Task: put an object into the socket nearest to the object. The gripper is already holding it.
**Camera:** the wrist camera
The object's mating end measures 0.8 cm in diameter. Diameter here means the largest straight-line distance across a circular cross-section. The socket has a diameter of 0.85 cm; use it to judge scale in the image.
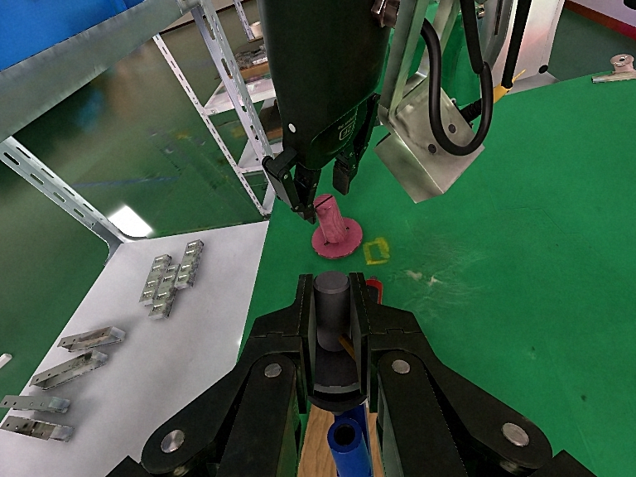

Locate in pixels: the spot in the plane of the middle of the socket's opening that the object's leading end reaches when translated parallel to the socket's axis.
[339, 415]

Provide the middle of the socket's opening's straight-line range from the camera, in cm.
16.1 cm

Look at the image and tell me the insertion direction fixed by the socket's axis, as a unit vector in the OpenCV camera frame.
[0.25, 0.91, 0.33]

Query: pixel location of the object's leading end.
[337, 408]

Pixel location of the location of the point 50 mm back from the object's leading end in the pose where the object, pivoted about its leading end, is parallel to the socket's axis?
[311, 329]

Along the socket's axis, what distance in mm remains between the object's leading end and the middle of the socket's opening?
5.4 mm

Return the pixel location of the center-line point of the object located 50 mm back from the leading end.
[334, 336]

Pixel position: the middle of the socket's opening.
[344, 434]

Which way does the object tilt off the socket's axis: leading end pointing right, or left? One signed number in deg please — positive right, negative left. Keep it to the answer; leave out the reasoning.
-9

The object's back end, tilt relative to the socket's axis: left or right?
right

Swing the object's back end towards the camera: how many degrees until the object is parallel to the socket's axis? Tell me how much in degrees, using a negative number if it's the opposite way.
-9

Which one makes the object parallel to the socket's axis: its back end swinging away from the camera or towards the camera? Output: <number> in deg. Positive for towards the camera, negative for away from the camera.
-9

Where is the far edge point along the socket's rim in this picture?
[341, 425]

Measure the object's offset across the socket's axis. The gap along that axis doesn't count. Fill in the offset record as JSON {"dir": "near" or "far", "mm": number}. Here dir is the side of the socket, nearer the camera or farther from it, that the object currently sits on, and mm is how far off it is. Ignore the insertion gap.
{"dir": "far", "mm": 9.7}

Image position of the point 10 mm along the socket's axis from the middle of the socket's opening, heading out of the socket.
[339, 419]

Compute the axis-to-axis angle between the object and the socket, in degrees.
13°
